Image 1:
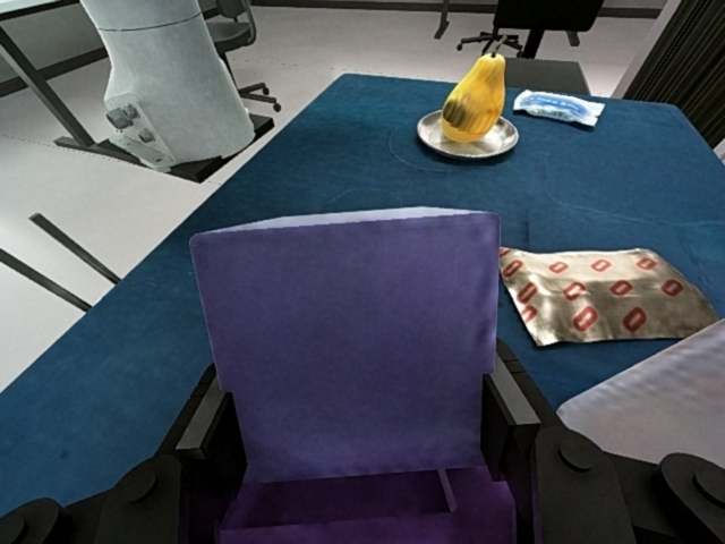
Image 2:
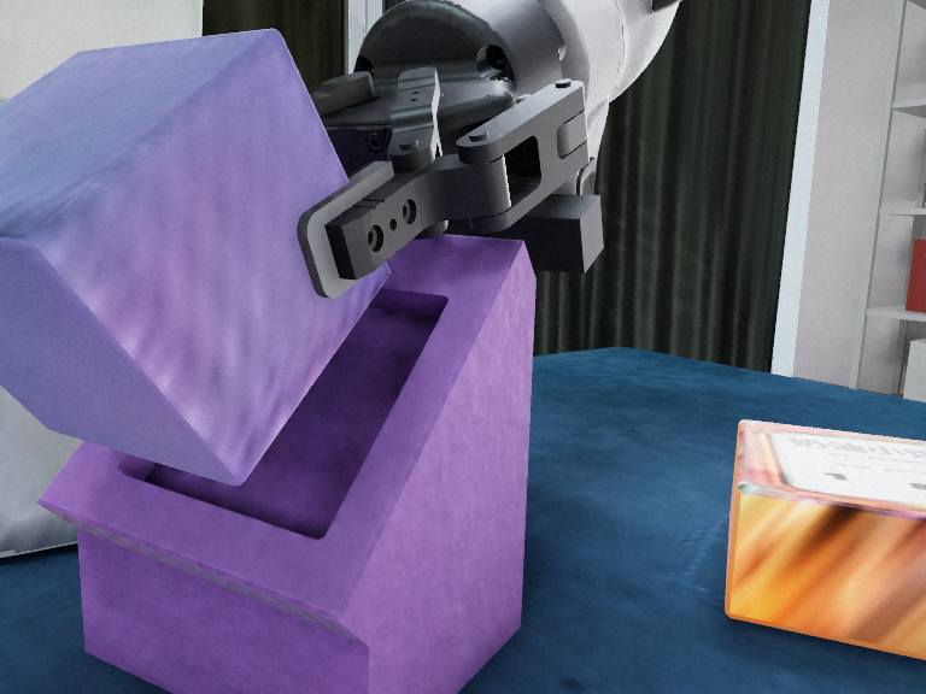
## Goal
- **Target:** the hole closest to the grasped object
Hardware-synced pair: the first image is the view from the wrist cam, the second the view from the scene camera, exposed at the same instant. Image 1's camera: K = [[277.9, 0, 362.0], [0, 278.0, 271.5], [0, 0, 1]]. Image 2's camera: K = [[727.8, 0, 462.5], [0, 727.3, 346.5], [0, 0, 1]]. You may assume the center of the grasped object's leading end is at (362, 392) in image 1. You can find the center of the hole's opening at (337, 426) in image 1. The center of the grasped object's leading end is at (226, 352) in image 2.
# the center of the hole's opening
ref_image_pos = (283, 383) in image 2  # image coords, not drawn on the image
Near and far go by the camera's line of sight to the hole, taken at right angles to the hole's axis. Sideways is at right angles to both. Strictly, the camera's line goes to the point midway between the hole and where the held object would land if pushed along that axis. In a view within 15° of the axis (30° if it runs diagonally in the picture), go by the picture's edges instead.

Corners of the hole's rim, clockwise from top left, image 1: (277, 383), (411, 371), (459, 511), (193, 532)
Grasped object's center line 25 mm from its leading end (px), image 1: (358, 335)
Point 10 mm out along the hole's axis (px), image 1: (335, 403)
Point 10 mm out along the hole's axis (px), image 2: (266, 362)
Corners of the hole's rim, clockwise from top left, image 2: (256, 271), (450, 296), (322, 541), (114, 471)
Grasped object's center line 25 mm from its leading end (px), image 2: (177, 283)
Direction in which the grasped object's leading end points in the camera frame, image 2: [0.27, 0.69, 0.68]
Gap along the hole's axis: 1.31 cm
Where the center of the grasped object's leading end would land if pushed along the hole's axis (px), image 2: (250, 379)
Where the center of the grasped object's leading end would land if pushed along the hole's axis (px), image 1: (365, 421)
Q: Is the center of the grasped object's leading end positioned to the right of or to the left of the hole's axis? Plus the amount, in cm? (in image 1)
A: 1.16 cm right
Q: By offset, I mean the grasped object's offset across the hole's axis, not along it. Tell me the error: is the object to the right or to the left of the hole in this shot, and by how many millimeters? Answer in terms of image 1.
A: To the right, 11.6 millimeters
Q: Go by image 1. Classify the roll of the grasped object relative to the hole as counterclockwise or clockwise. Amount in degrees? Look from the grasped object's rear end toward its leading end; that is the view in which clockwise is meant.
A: 0°
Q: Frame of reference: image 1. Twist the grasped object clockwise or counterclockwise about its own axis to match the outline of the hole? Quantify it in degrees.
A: 0°
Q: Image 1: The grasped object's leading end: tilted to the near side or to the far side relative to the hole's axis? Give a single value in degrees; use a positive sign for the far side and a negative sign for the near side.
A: +6
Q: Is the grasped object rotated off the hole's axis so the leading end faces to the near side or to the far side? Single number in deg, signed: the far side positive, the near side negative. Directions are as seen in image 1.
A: +6
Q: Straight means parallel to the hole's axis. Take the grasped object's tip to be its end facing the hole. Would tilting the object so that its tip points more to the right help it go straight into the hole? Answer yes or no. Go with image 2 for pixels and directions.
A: yes
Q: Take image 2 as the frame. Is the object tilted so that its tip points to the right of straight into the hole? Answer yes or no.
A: no
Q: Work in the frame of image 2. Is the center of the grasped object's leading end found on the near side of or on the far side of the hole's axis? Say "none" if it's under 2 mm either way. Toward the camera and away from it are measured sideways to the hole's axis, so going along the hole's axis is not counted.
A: Far side
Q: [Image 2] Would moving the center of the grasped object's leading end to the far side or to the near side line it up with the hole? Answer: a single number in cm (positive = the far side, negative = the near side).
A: -0.97
